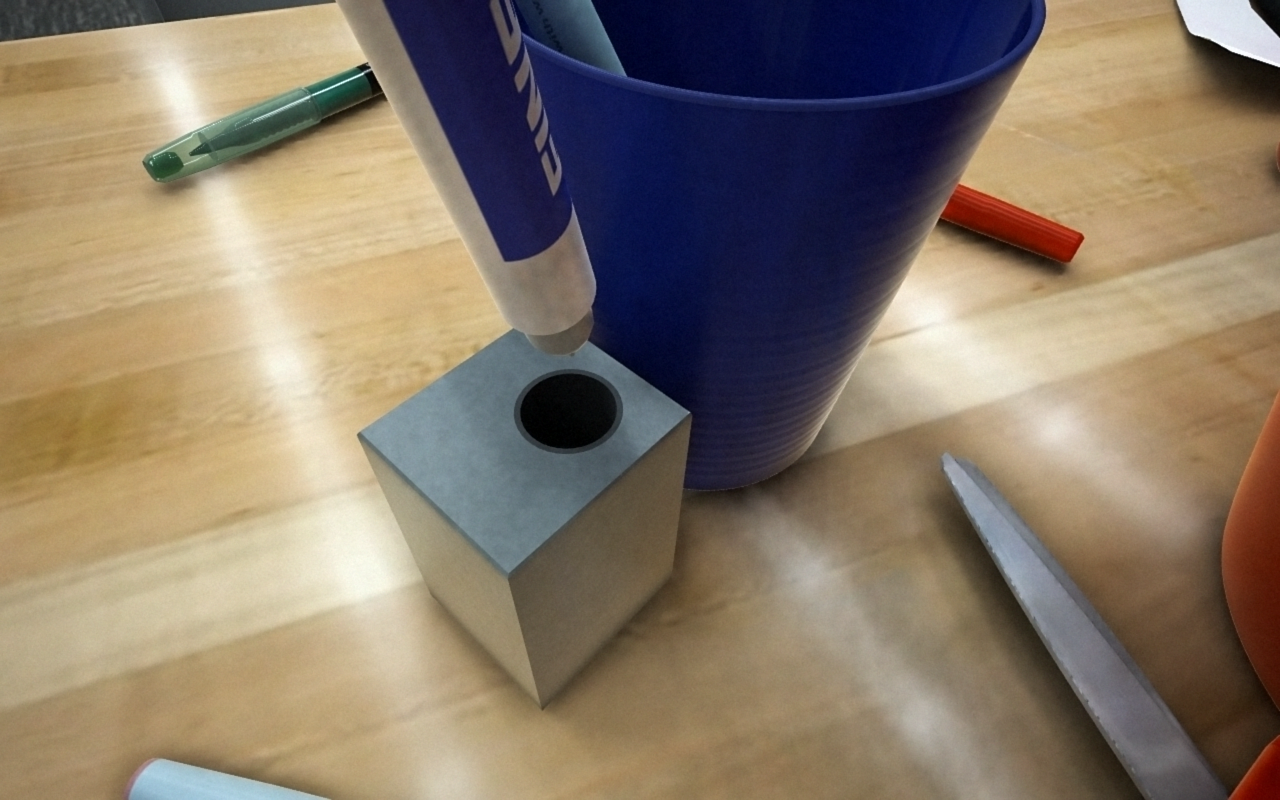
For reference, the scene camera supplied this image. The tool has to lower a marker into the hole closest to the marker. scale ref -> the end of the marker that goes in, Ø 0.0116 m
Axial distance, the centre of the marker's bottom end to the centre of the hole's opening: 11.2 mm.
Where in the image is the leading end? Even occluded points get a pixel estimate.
(571, 354)
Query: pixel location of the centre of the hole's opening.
(568, 409)
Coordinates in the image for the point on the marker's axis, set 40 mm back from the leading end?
(479, 124)
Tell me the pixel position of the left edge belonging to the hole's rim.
(520, 413)
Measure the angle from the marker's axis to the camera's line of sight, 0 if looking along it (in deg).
31°
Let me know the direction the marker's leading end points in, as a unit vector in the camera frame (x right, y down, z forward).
[0.11, 0.42, 0.90]
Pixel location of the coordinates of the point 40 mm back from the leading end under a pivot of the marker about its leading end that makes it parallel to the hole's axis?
(550, 53)
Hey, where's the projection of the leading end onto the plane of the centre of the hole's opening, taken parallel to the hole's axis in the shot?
(575, 406)
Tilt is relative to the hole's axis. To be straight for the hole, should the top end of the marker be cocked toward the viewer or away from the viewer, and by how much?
Away from the viewer, 13°
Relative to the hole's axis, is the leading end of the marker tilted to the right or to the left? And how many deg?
right, 9°
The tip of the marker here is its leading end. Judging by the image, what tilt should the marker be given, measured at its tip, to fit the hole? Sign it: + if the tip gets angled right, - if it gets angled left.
-9°
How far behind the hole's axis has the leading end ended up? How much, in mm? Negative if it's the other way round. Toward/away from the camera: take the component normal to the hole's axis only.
0
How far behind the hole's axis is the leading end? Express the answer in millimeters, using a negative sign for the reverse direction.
0
